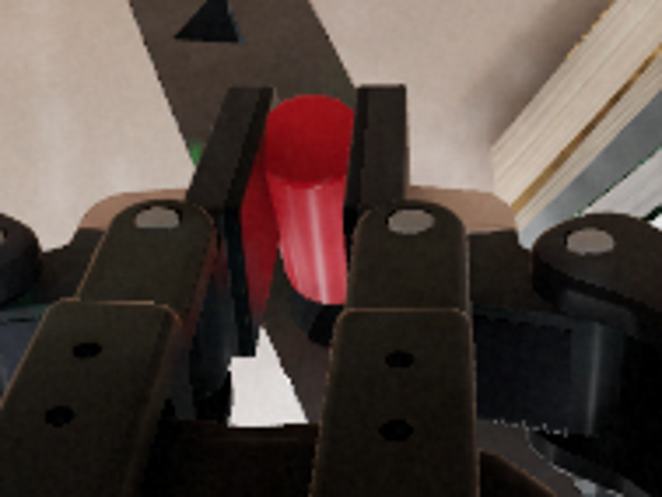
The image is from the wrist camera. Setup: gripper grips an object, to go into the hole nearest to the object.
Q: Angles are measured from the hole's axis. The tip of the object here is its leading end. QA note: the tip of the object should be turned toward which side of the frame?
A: Right

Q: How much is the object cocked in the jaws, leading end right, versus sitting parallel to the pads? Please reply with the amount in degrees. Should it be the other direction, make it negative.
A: 0

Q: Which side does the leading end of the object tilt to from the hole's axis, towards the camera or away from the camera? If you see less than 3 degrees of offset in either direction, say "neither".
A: towards

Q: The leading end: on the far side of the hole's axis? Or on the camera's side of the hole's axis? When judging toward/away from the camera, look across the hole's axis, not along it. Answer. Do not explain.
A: far side

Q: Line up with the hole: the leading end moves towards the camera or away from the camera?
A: towards
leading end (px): (334, 266)
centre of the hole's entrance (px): (343, 300)
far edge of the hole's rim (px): (328, 253)
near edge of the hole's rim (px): (359, 348)
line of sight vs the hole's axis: 19 degrees
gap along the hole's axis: 0.004 m
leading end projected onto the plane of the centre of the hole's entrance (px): (336, 273)
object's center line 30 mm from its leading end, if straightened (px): (311, 194)
